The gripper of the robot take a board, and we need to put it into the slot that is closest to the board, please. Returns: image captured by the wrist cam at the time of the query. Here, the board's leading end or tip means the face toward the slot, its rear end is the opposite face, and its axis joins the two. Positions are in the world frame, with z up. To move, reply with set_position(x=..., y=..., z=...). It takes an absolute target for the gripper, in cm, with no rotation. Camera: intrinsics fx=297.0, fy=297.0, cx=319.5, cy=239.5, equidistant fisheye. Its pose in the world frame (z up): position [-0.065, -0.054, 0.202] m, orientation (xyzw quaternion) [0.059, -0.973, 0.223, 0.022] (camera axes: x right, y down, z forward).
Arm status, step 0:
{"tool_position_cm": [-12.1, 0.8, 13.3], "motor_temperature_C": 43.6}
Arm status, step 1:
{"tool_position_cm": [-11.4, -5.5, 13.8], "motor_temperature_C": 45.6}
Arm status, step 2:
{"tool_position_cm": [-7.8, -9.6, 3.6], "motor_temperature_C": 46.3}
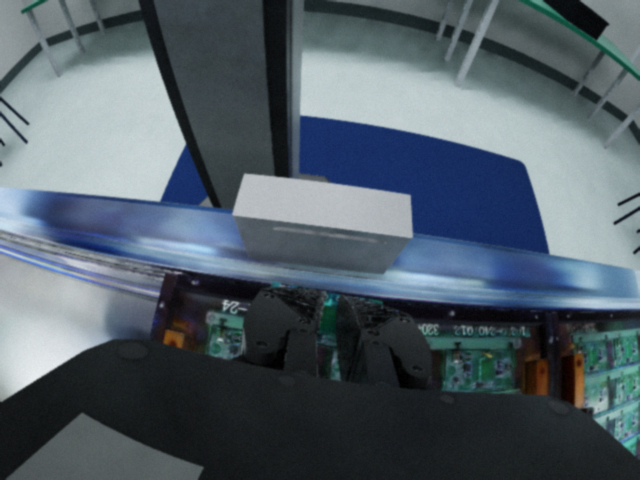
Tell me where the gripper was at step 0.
[-12.1, 0.8, 13.3]
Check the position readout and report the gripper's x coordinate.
-7.8
